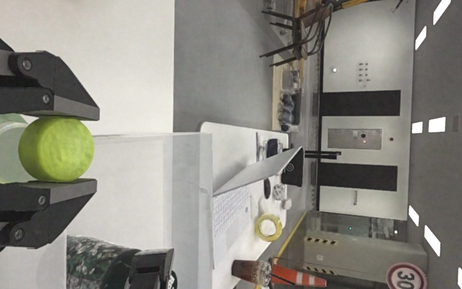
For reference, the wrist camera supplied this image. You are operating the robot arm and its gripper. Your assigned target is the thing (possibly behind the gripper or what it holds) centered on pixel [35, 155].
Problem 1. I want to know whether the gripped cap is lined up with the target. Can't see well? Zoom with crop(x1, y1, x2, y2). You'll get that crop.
crop(0, 90, 130, 220)
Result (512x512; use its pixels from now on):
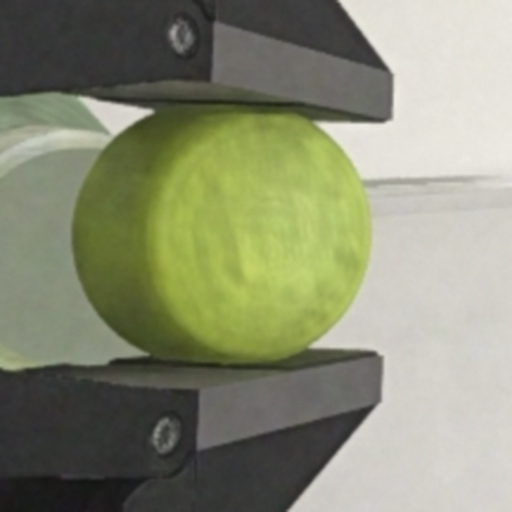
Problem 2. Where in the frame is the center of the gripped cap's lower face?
(205, 233)
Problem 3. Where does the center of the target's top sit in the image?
(139, 260)
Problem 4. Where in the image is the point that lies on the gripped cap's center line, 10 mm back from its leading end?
(263, 234)
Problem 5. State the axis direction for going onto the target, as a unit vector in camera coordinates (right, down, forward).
[-0.93, -0.03, 0.37]
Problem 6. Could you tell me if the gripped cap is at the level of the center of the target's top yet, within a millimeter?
No
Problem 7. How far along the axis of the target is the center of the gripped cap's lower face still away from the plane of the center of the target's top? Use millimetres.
4.0 mm
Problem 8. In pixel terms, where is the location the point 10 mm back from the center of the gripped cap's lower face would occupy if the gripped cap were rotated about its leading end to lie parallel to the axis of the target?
(267, 236)
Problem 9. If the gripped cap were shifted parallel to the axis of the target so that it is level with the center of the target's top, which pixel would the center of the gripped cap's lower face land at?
(182, 232)
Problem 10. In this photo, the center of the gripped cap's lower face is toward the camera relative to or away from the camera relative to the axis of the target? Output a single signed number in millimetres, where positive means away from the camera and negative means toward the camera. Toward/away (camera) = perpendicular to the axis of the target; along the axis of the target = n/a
5.0
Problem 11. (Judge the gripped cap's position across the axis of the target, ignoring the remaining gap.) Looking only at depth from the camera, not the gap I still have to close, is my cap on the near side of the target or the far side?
It's on the far side.
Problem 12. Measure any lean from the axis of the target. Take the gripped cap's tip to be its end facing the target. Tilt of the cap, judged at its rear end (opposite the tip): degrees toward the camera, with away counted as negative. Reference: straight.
3°
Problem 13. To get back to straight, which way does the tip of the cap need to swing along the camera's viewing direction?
Toward the camera
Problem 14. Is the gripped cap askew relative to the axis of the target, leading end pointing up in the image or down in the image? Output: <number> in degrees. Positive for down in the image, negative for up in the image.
1
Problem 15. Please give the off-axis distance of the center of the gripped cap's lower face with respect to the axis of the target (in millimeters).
6.1 mm
